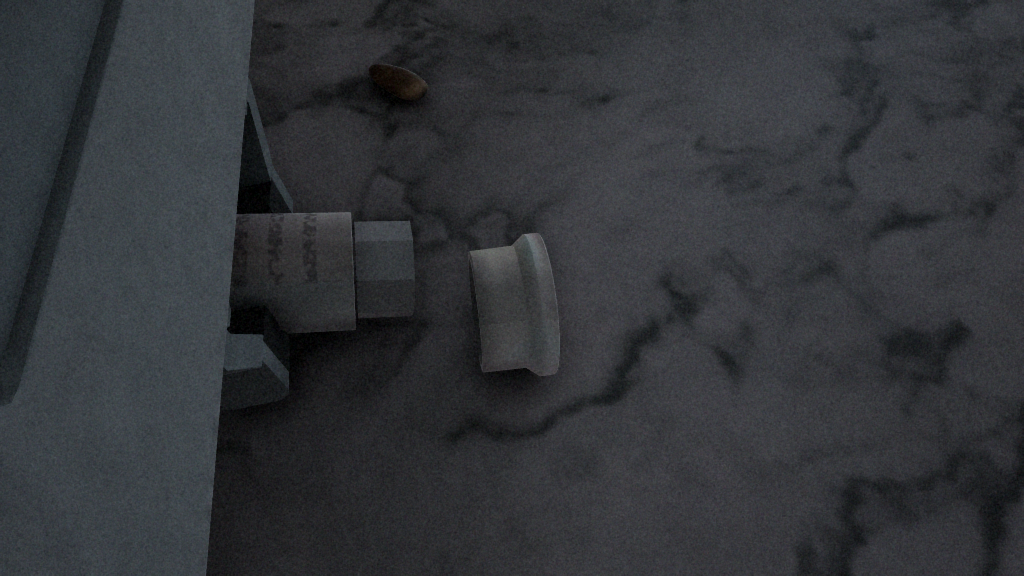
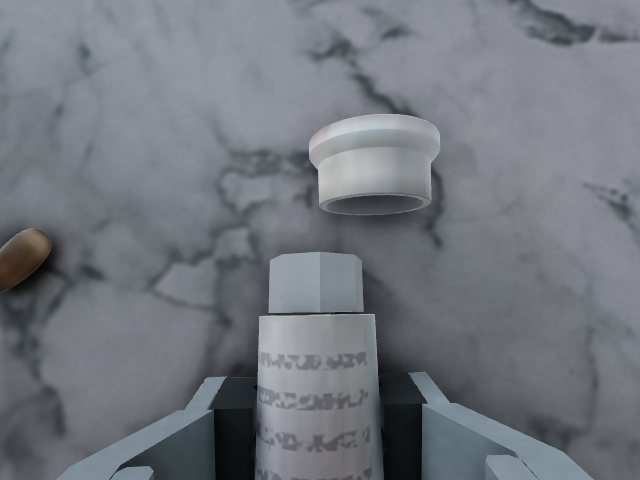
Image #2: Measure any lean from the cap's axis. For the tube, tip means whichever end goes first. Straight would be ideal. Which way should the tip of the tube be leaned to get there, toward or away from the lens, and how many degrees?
Toward the lens, 8°
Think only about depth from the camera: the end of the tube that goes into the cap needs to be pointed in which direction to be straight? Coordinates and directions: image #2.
Toward the camera
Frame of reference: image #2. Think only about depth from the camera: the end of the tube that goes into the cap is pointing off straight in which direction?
Away from the camera
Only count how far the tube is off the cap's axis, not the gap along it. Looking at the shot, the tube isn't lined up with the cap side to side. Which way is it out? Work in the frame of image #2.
Left
